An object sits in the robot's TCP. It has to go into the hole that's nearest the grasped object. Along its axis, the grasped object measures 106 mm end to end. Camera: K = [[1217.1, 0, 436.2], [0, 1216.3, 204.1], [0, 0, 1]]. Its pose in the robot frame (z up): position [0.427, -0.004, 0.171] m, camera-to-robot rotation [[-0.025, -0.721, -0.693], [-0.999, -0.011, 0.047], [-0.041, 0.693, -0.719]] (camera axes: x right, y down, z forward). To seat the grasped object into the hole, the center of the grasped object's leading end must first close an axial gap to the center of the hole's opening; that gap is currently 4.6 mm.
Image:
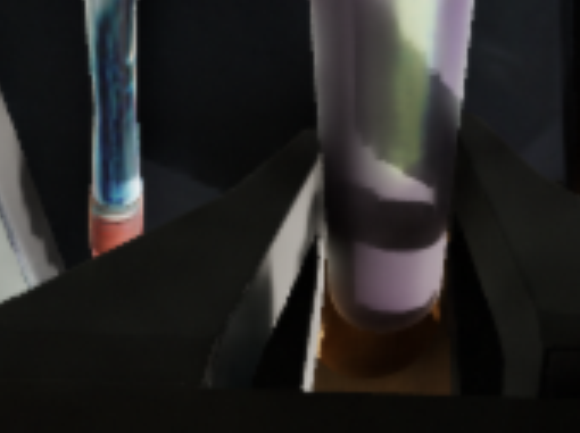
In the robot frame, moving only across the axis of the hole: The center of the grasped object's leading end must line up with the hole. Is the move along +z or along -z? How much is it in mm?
3 mm +z
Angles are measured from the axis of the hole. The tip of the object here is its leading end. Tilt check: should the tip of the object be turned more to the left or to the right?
right
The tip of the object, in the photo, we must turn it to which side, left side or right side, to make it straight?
right
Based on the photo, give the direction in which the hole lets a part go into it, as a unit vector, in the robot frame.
[-0.97, -0.03, -0.23]
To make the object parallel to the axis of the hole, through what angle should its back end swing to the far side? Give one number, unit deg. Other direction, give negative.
4
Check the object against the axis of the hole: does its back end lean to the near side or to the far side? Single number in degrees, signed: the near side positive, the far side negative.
4
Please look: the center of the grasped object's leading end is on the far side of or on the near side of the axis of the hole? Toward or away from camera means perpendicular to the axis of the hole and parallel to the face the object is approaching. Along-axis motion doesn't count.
Far side
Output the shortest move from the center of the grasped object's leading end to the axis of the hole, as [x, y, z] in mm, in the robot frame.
[-0.8, 2.2, 3.3]
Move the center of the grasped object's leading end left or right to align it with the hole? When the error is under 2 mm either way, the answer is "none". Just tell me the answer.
Left
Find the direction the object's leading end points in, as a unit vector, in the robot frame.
[-0.96, 0.09, -0.27]
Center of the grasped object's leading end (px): (382, 281)
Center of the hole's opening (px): (370, 315)
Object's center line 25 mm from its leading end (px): (385, 199)
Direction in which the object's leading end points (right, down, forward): [-0.05, 0.50, 0.86]
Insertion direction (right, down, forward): [0.07, 0.54, 0.84]
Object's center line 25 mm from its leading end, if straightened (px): (363, 191)
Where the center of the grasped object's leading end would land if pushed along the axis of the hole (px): (386, 296)
